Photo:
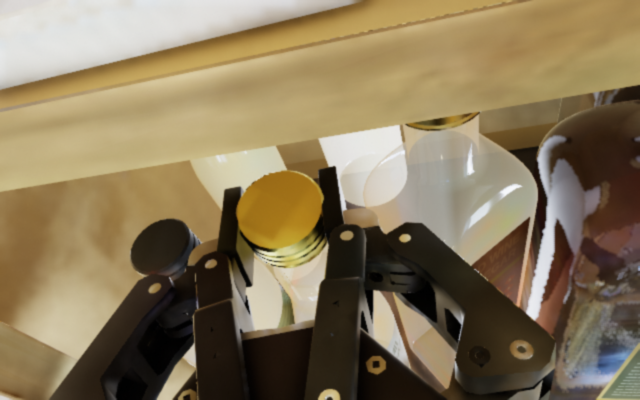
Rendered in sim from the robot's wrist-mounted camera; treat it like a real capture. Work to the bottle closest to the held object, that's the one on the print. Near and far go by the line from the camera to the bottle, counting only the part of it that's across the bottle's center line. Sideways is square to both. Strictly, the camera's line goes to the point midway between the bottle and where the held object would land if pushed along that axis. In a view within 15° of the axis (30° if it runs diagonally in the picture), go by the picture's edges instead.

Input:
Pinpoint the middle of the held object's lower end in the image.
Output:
(290, 228)

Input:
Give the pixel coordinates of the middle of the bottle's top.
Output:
(308, 258)

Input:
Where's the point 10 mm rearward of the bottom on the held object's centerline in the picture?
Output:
(284, 217)

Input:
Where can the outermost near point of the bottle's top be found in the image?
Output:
(324, 287)

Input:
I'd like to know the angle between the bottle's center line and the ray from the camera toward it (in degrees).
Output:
34°

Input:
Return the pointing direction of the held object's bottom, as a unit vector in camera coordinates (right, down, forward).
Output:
[0.18, 0.47, 0.87]

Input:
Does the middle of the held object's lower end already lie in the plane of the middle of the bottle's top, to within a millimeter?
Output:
no

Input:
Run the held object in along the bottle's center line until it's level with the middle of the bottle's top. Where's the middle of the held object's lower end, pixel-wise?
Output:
(305, 255)

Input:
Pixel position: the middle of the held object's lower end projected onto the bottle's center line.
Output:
(292, 231)

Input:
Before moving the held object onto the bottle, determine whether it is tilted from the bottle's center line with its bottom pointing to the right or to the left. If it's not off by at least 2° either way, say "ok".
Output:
ok

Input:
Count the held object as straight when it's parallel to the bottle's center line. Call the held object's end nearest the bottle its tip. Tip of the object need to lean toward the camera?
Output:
Yes

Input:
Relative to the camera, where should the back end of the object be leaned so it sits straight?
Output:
Away from the camera

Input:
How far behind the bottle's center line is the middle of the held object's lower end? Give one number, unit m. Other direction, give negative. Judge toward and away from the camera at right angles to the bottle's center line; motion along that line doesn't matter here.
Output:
0.002
